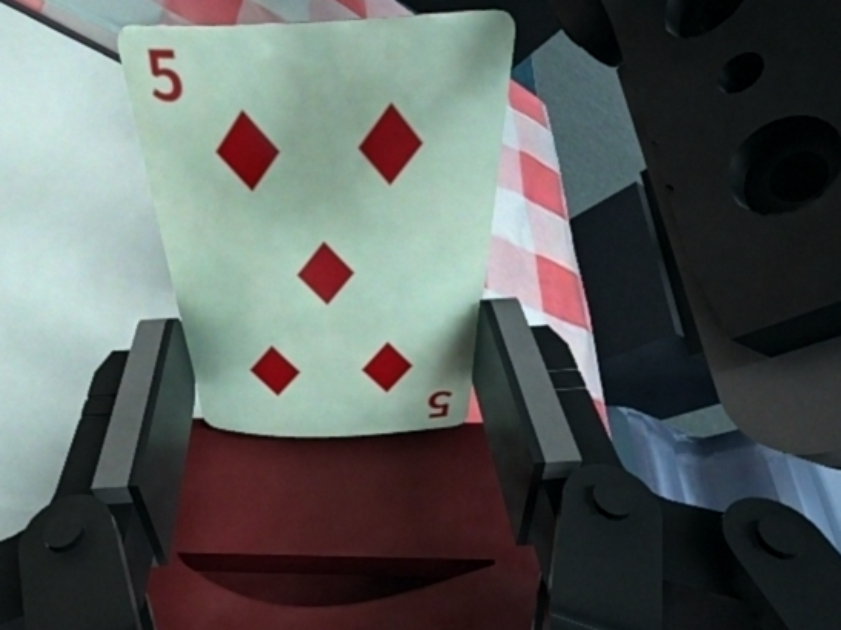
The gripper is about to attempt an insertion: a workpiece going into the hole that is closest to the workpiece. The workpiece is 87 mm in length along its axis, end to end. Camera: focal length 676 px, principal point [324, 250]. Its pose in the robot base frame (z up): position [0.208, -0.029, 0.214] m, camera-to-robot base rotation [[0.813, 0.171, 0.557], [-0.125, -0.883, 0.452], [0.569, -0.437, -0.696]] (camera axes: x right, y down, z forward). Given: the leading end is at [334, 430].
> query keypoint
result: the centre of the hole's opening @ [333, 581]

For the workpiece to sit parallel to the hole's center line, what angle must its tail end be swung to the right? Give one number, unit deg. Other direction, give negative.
1

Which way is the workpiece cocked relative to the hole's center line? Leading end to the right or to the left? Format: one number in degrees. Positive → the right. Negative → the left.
1

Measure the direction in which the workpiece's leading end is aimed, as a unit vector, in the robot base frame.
[0.50, -0.45, -0.74]

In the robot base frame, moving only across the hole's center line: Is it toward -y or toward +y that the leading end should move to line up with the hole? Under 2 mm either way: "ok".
-y

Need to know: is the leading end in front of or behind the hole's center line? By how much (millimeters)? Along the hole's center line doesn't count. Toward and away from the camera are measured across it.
28.7 mm behind

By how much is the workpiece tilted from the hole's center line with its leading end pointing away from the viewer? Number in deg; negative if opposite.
-15

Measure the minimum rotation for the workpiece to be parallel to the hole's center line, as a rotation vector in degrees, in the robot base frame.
[12, 0, 9]
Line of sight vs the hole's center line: 13°
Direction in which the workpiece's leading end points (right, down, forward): [0.04, 0.81, 0.59]

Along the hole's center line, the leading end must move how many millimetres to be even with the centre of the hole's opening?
Unclear when looking along the axis: about 0 to 7 mm. A side view would settle it.
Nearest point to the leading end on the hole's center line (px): [333, 576]
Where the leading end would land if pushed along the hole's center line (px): [334, 437]
